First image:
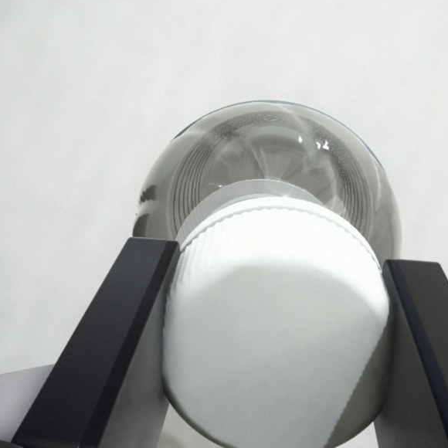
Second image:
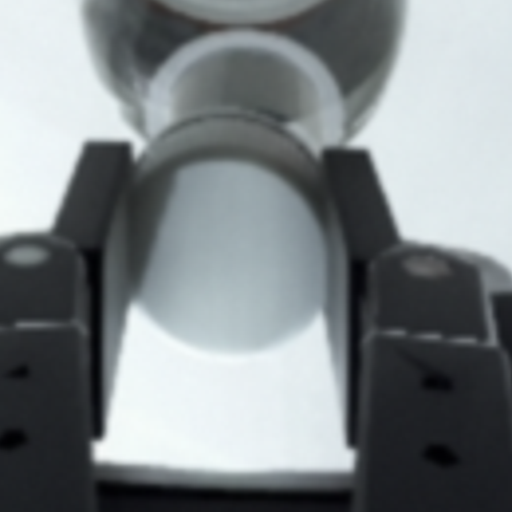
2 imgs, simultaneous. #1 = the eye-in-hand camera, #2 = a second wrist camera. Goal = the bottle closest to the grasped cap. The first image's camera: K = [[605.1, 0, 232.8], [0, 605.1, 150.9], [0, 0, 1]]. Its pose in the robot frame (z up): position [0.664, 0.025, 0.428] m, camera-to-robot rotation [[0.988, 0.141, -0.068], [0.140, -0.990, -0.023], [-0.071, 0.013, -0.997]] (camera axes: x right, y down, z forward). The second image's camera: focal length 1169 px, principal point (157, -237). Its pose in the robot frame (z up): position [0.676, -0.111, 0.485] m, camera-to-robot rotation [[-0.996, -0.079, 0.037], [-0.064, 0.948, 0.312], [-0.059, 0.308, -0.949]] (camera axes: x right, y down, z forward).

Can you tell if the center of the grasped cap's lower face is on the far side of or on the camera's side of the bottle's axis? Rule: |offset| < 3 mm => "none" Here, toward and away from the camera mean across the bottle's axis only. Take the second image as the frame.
none
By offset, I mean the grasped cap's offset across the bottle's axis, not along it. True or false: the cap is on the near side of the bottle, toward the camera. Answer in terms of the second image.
False
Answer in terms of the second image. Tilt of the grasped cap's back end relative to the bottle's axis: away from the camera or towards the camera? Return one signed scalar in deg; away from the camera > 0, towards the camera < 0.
-15
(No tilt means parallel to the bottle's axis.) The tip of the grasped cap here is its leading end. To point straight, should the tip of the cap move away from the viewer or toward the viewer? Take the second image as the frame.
toward
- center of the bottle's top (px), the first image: (260, 271)
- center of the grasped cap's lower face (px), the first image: (274, 298)
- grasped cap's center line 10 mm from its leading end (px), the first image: (275, 338)
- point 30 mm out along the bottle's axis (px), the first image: (254, 321)
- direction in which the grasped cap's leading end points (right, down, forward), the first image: [0.06, -0.28, 0.96]
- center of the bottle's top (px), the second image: (244, 121)
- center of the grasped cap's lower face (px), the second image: (228, 209)
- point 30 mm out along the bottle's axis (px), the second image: (246, 252)
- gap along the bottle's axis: 20.5 mm
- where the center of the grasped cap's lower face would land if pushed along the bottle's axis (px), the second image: (228, 124)
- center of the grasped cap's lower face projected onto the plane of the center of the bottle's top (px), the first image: (275, 268)
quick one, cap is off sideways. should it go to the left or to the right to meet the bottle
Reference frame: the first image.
to the left
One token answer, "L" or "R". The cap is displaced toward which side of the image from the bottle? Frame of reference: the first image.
R
